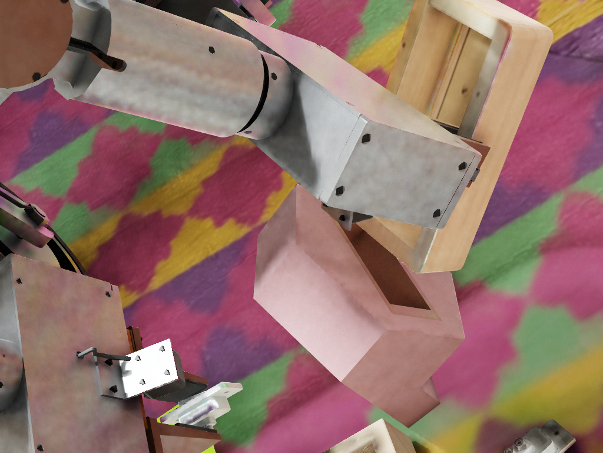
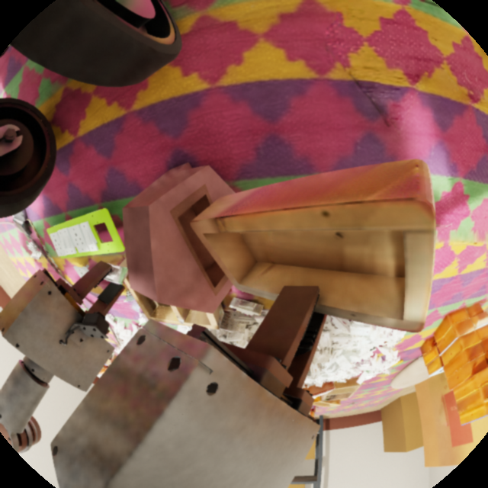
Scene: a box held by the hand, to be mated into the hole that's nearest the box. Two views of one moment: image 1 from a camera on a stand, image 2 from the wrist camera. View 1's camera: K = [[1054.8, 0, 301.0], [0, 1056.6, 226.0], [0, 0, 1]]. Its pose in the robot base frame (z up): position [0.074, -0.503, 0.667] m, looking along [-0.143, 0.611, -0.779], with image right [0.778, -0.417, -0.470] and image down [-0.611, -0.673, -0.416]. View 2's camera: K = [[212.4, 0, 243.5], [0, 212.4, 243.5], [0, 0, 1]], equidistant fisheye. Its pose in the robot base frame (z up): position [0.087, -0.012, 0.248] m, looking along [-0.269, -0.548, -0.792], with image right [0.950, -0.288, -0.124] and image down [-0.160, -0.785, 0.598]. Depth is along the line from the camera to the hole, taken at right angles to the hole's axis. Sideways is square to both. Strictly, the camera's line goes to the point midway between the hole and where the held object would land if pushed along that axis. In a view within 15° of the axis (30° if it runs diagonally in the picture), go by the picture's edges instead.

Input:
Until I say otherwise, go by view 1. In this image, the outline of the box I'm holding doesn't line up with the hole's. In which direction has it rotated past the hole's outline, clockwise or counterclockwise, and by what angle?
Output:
Counterclockwise, 2°.

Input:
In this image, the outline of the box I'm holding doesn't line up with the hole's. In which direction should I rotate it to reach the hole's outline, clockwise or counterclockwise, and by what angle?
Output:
Clockwise, 2°.

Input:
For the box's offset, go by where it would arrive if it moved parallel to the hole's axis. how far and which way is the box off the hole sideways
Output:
3.1 mm right

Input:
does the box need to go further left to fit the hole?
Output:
yes

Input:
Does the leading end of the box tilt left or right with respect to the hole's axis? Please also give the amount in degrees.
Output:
18 deg right

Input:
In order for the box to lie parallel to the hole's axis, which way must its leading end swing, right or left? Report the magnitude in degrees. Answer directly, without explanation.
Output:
18 deg left
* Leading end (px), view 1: [399, 242]
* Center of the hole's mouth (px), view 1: [379, 259]
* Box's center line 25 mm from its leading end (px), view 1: [412, 208]
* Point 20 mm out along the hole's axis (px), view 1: [397, 237]
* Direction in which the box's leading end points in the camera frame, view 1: [-0.28, 0.87, 0.41]
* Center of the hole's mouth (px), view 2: [210, 243]
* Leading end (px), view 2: [226, 246]
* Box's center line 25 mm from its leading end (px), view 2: [244, 247]
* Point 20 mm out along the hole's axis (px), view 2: [226, 245]
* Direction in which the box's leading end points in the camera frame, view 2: [-0.63, -0.03, 0.77]
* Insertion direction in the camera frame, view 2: [-0.84, -0.09, 0.54]
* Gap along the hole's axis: 18.3 mm
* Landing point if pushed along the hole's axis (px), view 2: [212, 244]
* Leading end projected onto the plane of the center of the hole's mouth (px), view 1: [383, 262]

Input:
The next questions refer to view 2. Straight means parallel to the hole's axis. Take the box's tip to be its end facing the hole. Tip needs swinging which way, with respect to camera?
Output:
Toward the camera.

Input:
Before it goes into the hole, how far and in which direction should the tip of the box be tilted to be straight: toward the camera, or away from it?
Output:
18° toward the camera
